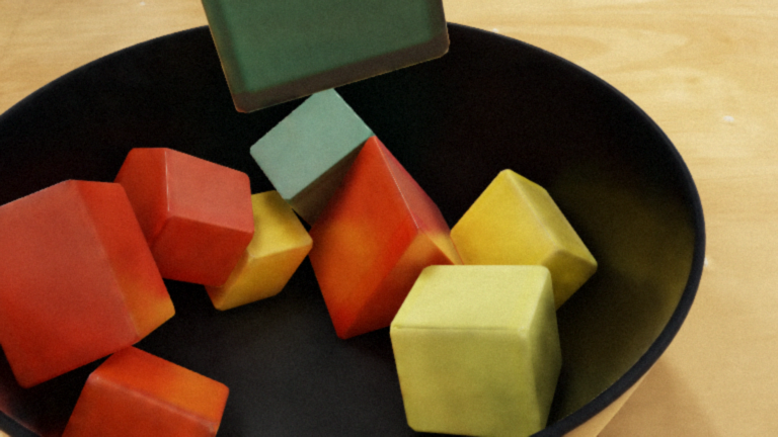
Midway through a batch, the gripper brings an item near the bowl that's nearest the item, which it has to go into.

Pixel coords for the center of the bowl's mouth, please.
(320,159)

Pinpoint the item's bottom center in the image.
(333,64)

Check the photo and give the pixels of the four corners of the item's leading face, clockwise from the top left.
(227,72), (411,20), (454,54), (238,117)

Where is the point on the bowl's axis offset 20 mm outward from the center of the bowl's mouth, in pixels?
(314,82)

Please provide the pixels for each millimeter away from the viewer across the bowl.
2.4

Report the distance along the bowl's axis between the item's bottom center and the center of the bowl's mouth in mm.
30 mm

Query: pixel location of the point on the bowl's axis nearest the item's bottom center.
(311,39)

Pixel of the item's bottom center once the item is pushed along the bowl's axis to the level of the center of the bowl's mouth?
(339,186)

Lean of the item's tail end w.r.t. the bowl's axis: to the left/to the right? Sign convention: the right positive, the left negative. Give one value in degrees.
-11

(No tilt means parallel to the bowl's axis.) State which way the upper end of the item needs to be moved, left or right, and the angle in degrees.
Right, 11 degrees

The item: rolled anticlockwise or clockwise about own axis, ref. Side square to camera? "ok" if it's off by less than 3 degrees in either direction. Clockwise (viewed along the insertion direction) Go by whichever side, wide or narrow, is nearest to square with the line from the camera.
Anticlockwise

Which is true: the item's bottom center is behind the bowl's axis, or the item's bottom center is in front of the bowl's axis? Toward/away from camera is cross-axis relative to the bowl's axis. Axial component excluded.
In front

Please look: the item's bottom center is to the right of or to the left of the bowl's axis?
Right

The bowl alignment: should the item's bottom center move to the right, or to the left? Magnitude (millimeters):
4 mm left

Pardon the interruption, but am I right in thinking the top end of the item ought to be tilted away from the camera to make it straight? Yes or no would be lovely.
No
